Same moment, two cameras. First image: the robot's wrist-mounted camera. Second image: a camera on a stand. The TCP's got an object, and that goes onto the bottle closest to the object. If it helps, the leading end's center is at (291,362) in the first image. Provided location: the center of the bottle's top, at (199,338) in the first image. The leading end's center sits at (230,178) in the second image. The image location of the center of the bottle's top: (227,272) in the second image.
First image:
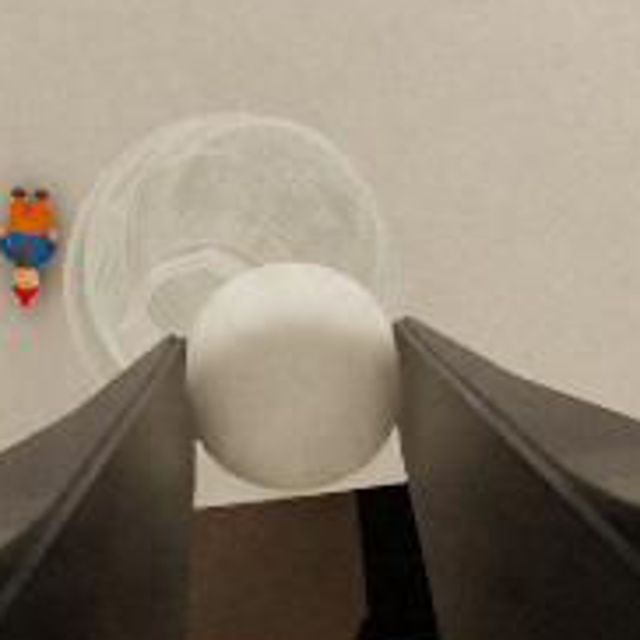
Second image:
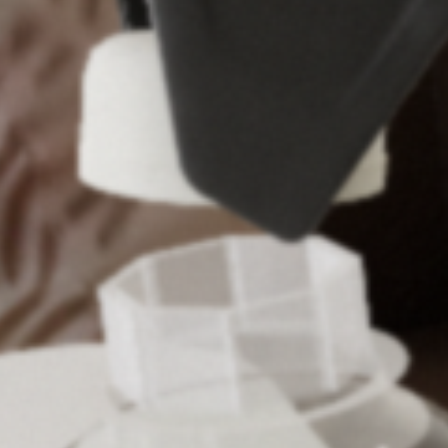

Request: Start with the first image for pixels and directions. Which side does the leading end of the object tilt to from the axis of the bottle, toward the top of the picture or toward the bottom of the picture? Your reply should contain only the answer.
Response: up
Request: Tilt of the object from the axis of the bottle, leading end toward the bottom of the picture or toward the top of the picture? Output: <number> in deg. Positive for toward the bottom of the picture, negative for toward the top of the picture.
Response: -9
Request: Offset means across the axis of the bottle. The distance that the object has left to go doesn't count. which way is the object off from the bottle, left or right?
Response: right
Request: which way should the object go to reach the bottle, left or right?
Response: left
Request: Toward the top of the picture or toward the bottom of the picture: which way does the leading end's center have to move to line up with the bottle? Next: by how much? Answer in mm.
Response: 2.0 mm up
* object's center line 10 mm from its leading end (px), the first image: (294,395)
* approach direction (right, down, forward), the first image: [0.06, -0.19, 0.98]
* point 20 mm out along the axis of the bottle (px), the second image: (198,55)
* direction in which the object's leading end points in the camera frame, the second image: [-0.01, 0.98, 0.18]
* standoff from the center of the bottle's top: 5.2 mm
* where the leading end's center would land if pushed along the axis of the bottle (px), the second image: (237,230)
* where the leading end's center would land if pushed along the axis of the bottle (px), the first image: (292,352)
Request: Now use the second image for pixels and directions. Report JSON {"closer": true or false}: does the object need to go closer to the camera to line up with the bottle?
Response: {"closer": true}
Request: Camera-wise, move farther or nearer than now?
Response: Nearer
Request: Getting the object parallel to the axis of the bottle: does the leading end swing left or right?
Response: right
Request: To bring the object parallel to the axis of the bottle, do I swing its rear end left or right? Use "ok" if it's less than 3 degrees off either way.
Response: left
